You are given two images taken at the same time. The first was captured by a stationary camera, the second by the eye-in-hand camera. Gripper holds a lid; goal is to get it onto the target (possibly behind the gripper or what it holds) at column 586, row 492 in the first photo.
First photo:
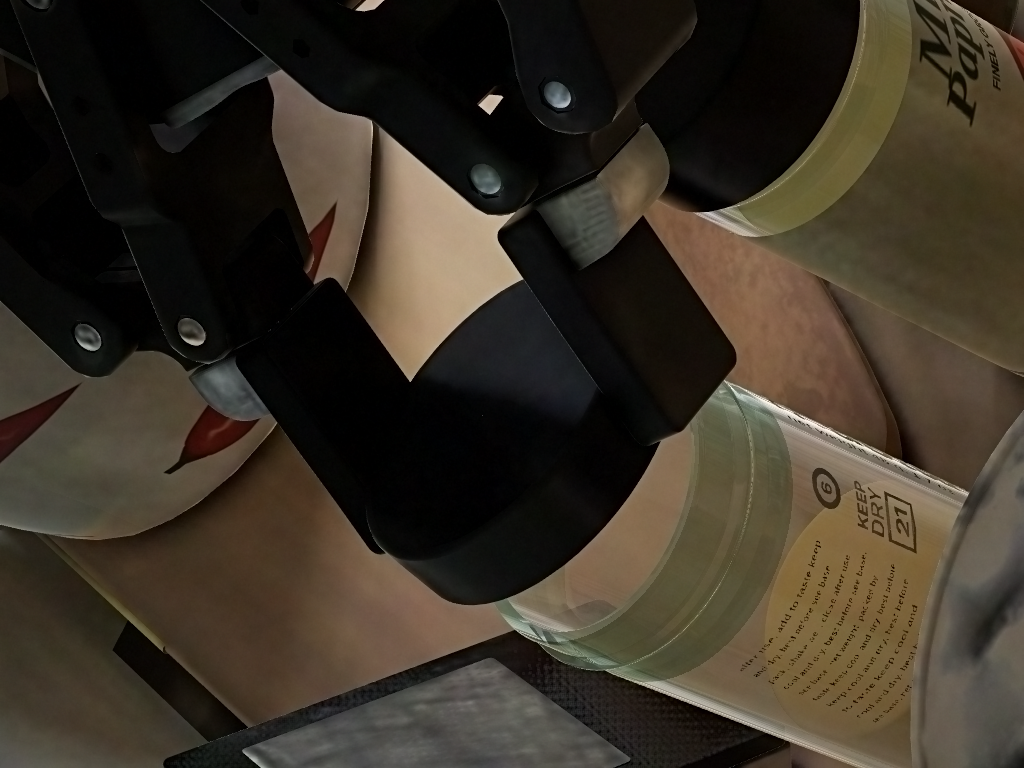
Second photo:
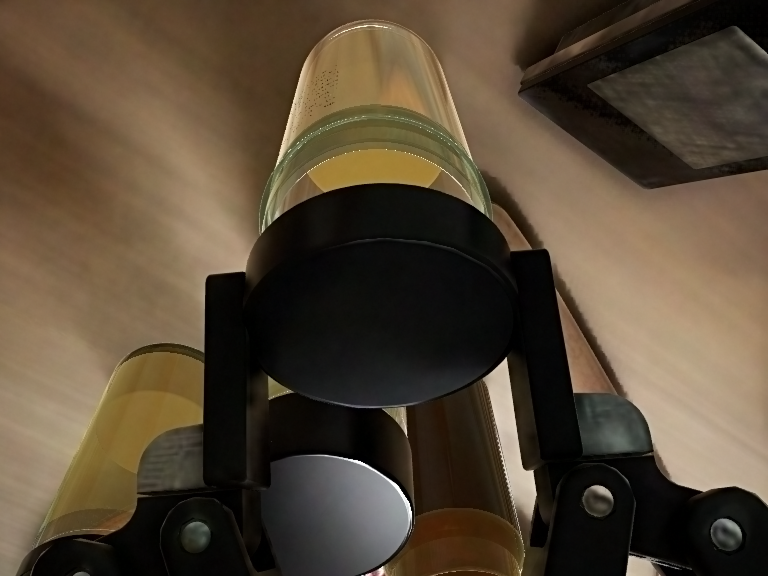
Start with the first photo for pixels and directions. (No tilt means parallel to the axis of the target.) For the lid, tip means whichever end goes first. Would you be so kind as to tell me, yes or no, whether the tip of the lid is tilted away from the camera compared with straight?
No
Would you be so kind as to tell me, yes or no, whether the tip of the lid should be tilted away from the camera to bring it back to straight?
Yes
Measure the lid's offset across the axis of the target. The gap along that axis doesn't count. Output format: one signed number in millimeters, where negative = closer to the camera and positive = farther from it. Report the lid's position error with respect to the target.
2
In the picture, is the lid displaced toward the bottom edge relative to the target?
No
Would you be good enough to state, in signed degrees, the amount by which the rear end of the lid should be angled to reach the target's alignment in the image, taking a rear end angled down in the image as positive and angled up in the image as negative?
+14°
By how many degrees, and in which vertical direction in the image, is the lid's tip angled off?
14° down
